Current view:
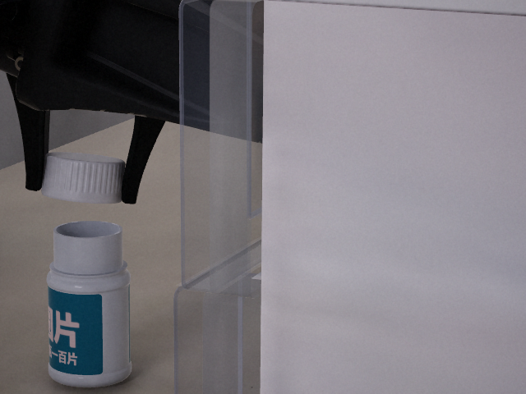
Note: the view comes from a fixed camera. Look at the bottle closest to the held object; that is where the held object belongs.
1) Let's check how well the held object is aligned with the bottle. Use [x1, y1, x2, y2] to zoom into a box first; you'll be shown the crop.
[10, 120, 160, 270]
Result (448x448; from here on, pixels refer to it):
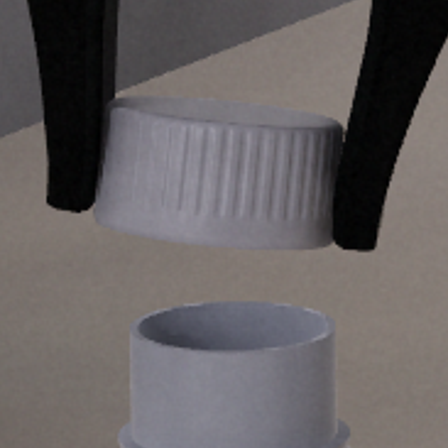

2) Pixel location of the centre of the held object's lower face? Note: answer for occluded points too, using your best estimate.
(213, 231)

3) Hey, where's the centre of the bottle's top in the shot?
(232, 326)

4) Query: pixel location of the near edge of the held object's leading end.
(215, 247)

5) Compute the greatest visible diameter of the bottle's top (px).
205

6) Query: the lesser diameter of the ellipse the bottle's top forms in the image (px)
51

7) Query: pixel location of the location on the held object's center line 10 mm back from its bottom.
(220, 165)

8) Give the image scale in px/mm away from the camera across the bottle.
1.7

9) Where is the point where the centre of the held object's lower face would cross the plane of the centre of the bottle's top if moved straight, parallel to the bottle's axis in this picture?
(215, 331)

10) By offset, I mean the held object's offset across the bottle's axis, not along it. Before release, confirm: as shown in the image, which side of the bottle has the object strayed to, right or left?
Left

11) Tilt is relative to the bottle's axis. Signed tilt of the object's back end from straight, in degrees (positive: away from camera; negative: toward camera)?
+6°

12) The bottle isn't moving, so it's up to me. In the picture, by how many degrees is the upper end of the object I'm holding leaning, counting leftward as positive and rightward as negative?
-6°
